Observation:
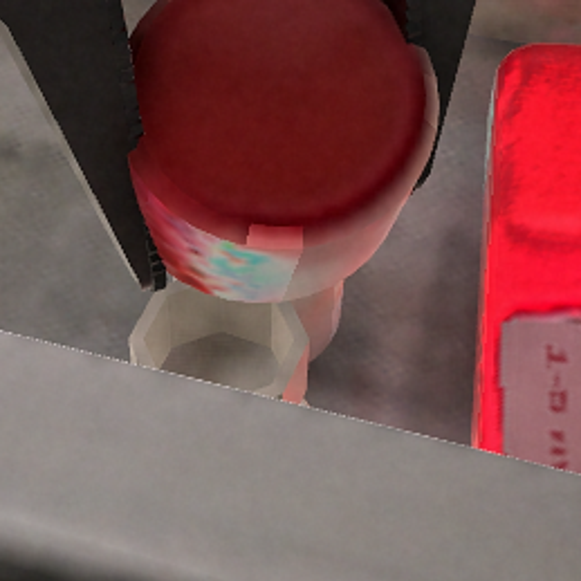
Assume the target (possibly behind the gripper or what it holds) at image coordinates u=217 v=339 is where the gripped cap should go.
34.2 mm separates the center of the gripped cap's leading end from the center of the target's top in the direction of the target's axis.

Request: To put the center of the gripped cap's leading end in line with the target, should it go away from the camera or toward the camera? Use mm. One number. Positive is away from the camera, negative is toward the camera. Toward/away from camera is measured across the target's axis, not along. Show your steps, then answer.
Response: Lower end at (255, 167), target at (217, 339)
Gap along the axis ≈ 34.2 mm
Pushed straight on, it lands at (254, 394)
Its miss has a component of 55.7 px toward the camera
Scale that way ≈ 8.55 px/mm
Offset = 55.7 / 8.55 = 6.5 mm
So: 6.5

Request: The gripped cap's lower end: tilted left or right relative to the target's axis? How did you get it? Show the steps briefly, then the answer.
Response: Lower end at (255, 167)
10 mm back along its center line: (271, 109)
If it were straight, that would be at (256, 79)
The difference has a component of 14.8 px right
At about 14.01 px/mm, that's 14.8 / 14.01 = 1.1 mm
Its top leans asin(1.1 / 10) = 6° that way, so its lower end points left
So: Left

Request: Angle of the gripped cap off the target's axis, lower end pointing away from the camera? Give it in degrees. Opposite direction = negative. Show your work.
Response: If it were straight, the gripped cap would be seen about 40° from end-on
It's seen about 25° from end-on
Its top leans 40 - 25 = 15° toward the camera, so its lower end points away from the camera
So: 15

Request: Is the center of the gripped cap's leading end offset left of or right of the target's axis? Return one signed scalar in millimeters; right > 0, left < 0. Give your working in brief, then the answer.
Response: Lower end at (255, 167), target at (217, 339)
Gap along the axis ≈ 34.2 mm
Pushed straight on, it lands at (254, 394)
Its miss has a component of 36.3 px right
Scale that way ≈ 10.21 px/mm
Offset = 36.3 / 10.21 = 3.6 mm
So: 3.6
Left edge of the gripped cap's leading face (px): (109, 166)
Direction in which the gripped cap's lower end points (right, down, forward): [0.03, 0.27, 0.96]
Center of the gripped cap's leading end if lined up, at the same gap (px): (209, 106)
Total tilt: 16°
